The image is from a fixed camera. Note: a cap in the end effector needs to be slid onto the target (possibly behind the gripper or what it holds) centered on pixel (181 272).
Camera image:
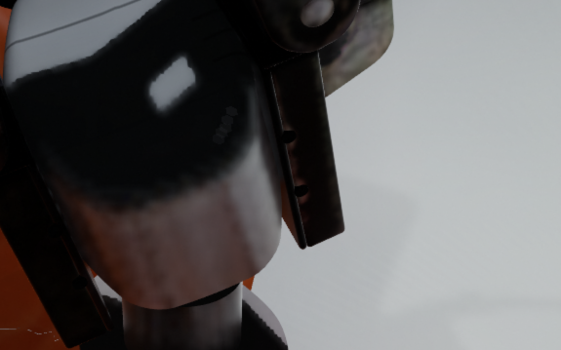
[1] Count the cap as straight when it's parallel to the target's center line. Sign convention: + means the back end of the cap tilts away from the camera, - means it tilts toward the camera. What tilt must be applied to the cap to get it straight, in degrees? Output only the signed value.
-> +21
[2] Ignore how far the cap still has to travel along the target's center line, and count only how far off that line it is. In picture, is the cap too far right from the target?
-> No
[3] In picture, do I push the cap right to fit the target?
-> Yes
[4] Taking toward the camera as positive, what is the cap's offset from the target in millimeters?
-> 3.2 mm
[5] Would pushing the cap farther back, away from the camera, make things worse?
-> No
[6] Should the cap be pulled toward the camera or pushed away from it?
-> pushed
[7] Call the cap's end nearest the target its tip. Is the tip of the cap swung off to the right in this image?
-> Yes.
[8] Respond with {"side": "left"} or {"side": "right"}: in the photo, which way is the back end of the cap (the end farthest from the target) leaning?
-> {"side": "left"}
